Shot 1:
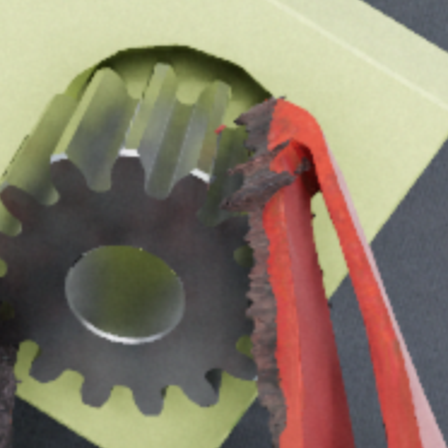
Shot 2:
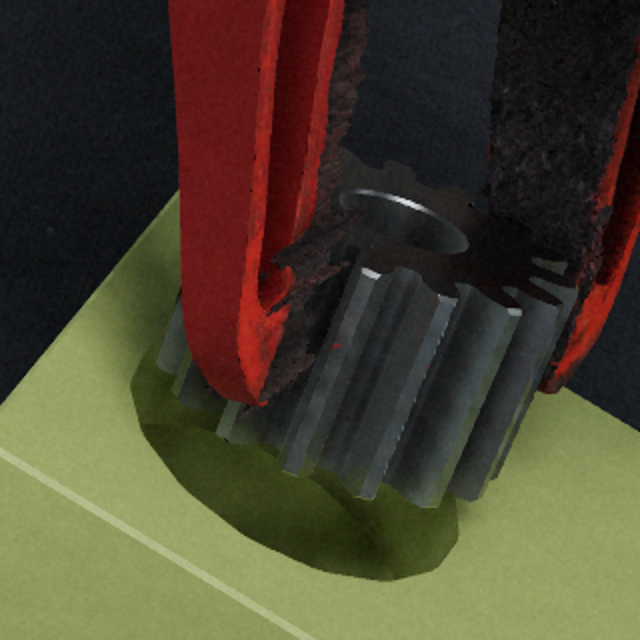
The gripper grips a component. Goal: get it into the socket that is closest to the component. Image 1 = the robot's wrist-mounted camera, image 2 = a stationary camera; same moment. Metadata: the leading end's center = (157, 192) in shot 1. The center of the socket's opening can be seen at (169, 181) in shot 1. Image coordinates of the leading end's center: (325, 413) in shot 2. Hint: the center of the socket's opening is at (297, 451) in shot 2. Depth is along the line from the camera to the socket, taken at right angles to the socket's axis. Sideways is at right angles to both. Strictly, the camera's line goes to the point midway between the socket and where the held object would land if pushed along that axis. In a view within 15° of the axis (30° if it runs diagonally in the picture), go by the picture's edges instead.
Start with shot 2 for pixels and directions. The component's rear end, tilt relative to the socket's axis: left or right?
Left
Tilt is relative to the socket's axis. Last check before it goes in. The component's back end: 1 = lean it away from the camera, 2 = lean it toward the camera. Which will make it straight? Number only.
2
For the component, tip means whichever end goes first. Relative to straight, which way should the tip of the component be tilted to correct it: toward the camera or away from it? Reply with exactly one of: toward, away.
away
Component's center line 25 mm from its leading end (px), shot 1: (125, 294)
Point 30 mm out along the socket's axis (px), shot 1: (116, 260)
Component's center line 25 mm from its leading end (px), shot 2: (403, 222)
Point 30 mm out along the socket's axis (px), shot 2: (418, 254)
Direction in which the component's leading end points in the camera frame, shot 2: [-0.32, 0.85, 0.41]
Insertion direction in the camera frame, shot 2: [-0.42, 0.73, 0.54]
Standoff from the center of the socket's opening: 6.6 mm
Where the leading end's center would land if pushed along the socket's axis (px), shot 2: (300, 454)
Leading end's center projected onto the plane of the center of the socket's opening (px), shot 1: (167, 178)
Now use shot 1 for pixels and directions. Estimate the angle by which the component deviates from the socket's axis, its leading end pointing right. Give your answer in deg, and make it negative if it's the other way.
-4
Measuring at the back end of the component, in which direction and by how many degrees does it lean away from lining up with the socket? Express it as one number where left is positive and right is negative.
-4°
